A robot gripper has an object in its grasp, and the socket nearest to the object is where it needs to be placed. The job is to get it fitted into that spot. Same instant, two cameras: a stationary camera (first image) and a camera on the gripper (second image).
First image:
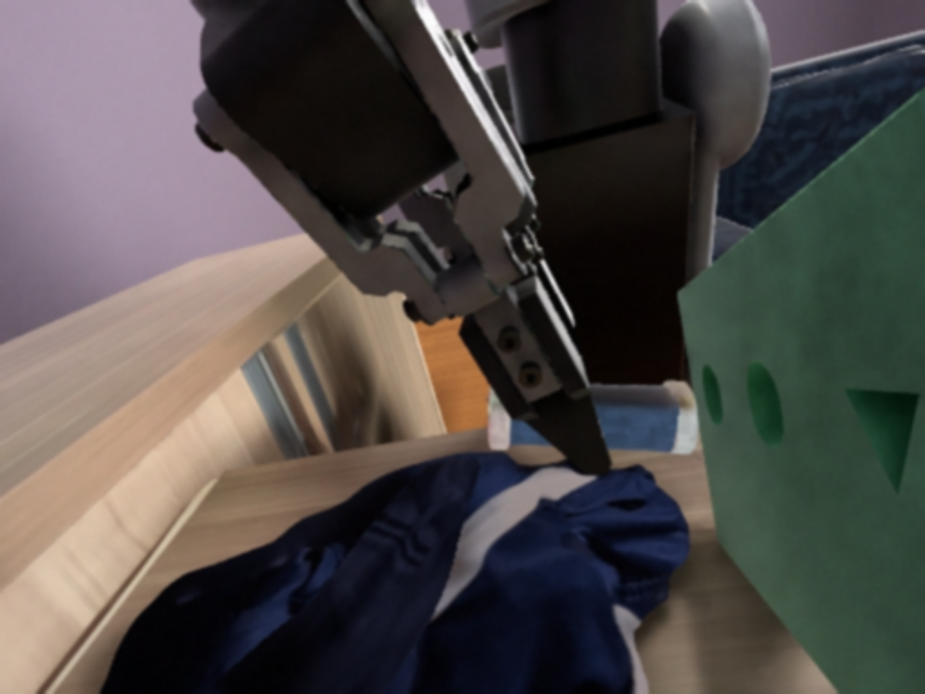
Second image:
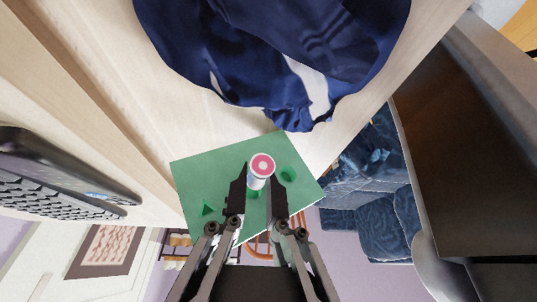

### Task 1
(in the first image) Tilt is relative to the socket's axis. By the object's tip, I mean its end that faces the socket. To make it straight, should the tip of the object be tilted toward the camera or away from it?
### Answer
The tip should be tilted 5° toward the camera.
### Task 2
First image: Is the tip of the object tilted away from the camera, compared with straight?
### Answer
Yes
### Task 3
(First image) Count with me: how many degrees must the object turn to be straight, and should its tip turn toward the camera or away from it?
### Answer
5 degrees, toward the camera.
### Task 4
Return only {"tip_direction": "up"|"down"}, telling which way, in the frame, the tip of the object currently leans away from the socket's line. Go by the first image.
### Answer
{"tip_direction": "down"}
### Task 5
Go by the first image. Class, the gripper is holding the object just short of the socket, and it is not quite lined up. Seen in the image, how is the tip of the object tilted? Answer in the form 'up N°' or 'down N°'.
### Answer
down 6°
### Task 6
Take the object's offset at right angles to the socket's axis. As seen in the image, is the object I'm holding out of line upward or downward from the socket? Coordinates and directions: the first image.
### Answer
downward
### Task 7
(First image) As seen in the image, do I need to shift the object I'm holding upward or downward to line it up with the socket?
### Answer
upward
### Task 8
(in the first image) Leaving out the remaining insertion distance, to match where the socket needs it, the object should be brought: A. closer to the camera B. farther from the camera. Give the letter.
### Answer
A
